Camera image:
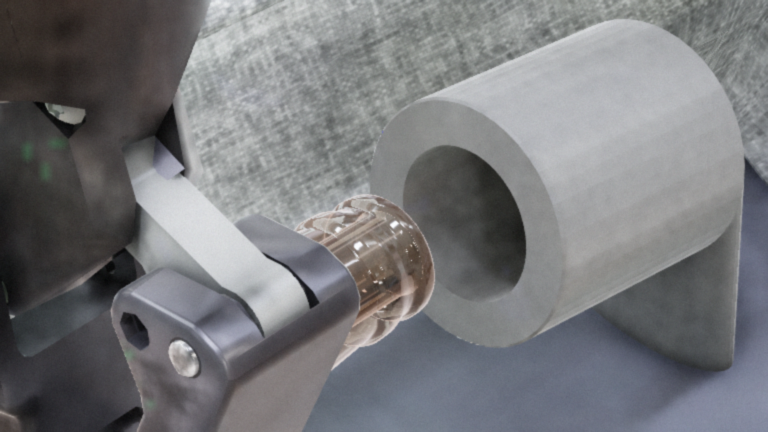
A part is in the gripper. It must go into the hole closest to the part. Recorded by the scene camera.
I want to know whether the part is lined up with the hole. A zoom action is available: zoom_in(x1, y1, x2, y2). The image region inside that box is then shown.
zoom_in(260, 90, 560, 390)
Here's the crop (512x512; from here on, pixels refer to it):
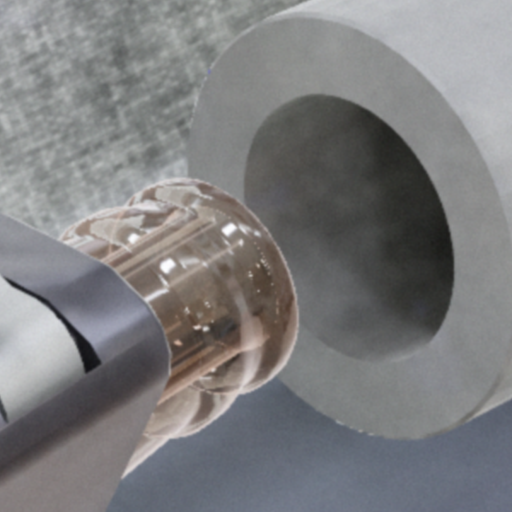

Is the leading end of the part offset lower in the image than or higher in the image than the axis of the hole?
higher

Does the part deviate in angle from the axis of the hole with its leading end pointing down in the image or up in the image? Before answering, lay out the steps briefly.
Leading end at [220, 276]
10 mm back along its center line: [161, 312]
If it were straight, that would be at [158, 305]
The difference has a component of 7.5 px down in the image
At about 8.94 px/mm, that's 7.5 / 8.94 = 0.8 mm
Its back end leans asin(0.8 / 10) = 5° that way, so its leading end points up in the image
So: up

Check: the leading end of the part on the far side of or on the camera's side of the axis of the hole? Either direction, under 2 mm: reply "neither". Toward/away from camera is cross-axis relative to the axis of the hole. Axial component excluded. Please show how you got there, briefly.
Leading end at [220, 276], hole at [347, 229]
Gap along the axis ≈ 17.8 mm
Pushed straight in, it lands at [326, 226]
Its miss has a component of 17.5 px away from the camera
Scale that way ≈ 5.81 px/mm
Offset = 17.5 / 5.81 = 3.0 mm
So: far side
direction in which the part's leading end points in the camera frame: [0.66, -0.40, 0.64]
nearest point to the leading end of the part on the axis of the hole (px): [240, 279]
